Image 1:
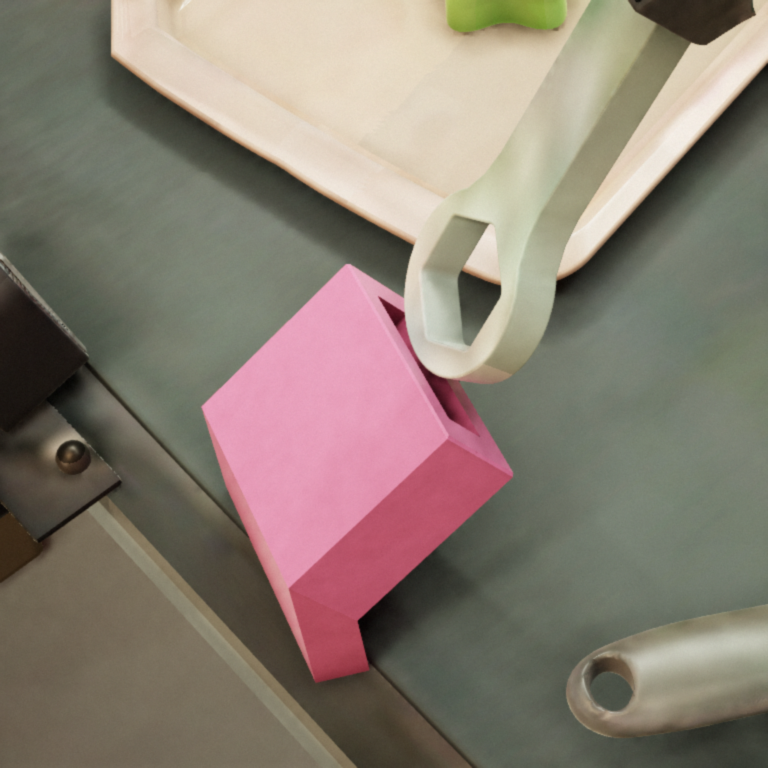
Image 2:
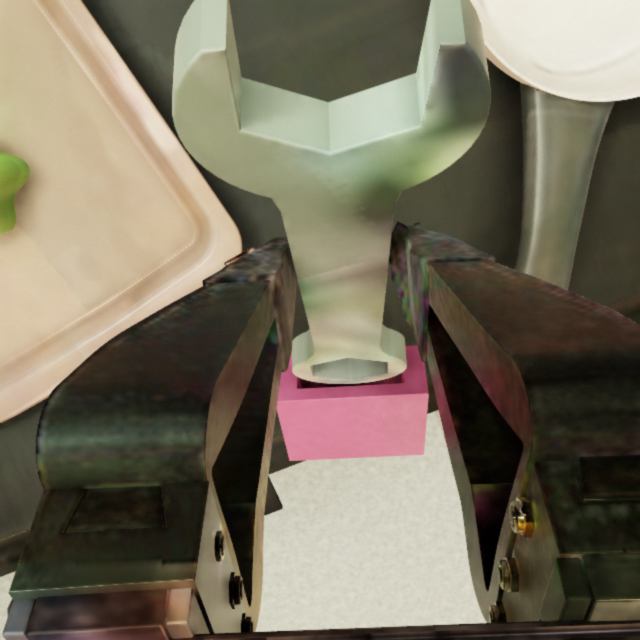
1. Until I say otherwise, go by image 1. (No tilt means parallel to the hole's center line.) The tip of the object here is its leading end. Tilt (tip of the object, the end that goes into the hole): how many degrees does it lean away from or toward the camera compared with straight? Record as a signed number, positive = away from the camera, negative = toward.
15°
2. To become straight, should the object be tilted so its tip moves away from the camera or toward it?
It should be tilted so its tip moves toward the camera.
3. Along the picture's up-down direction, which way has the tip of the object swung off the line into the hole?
Downward
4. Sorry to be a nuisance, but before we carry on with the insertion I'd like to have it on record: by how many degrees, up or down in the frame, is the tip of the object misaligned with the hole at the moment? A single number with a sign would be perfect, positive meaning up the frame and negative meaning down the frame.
-13°
